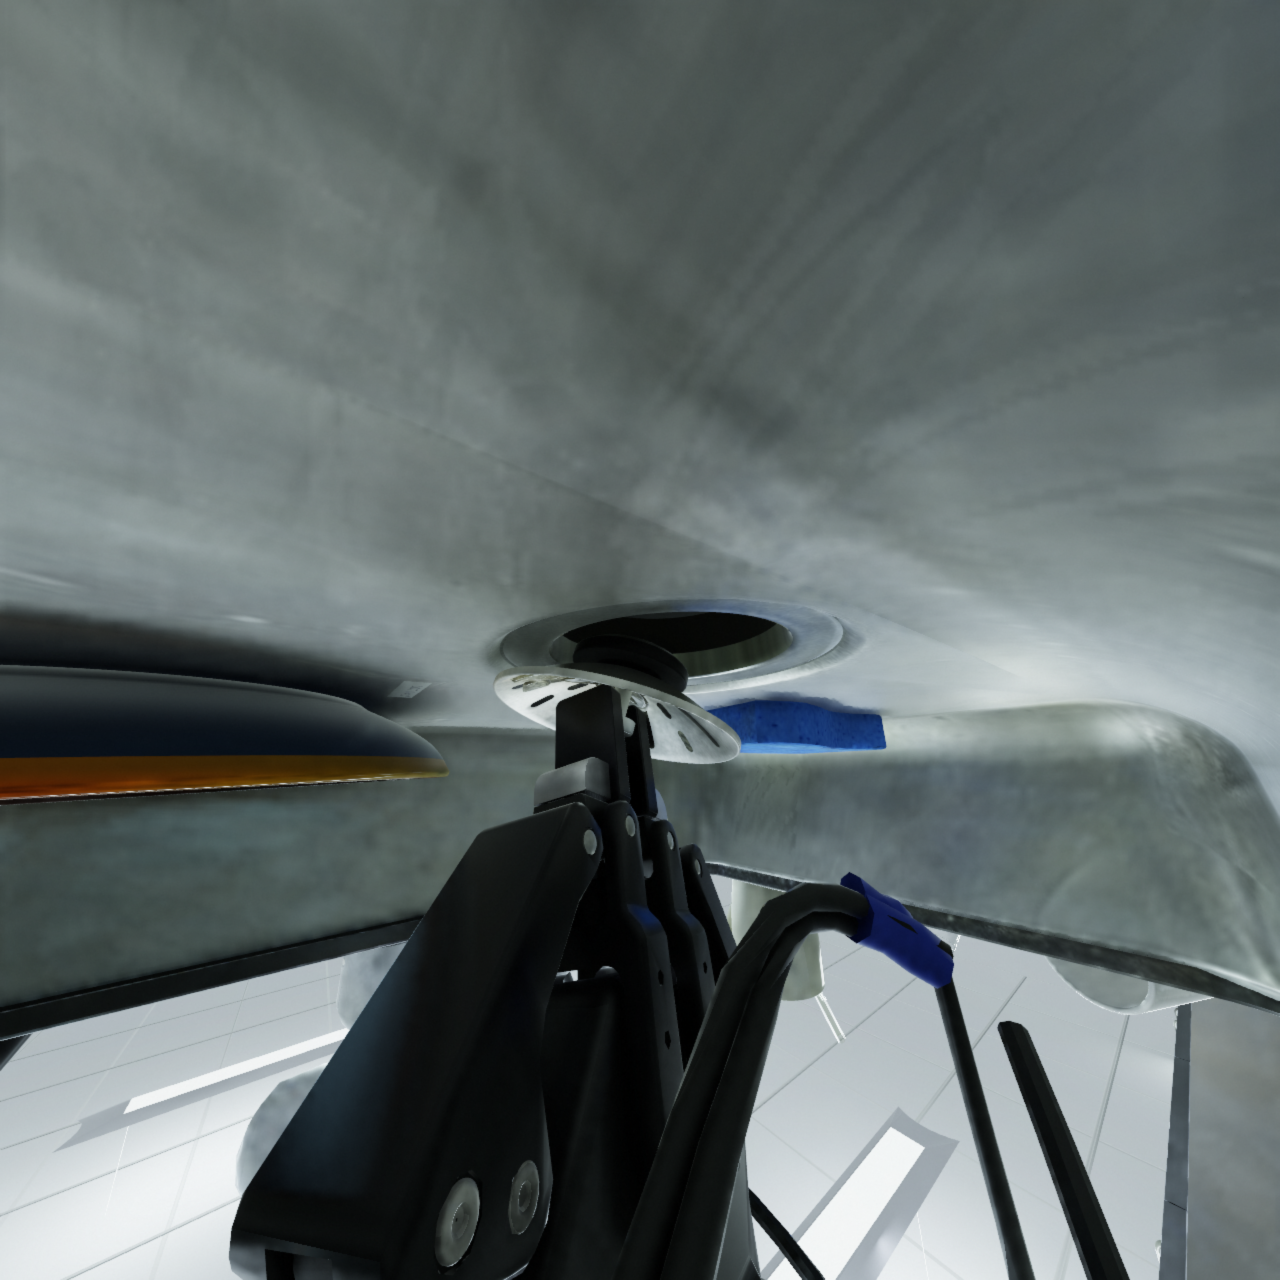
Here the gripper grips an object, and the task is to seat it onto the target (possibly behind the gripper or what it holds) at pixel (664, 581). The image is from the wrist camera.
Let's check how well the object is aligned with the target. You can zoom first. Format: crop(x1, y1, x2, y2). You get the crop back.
crop(430, 400, 900, 870)
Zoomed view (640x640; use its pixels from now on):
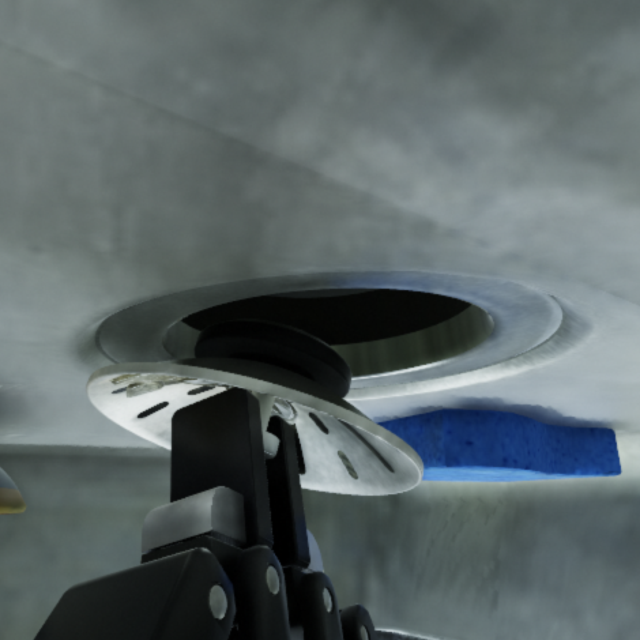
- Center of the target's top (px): (319, 246)
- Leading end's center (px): (276, 350)
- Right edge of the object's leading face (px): (347, 365)
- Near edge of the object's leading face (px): (275, 317)
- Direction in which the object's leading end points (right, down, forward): [0.24, -0.87, 0.43]
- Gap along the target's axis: 30.4 mm
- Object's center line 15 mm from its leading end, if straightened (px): (278, 406)
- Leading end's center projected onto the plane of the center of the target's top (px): (274, 246)
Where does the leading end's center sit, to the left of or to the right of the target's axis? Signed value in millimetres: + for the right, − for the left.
-13.0
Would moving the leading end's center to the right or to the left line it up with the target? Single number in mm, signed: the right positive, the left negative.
13.0
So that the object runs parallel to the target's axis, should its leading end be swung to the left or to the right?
Left
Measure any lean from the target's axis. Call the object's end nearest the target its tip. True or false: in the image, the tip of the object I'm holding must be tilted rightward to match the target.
False
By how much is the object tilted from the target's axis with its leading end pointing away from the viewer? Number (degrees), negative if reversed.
10.0
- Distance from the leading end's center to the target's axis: 13.1 mm
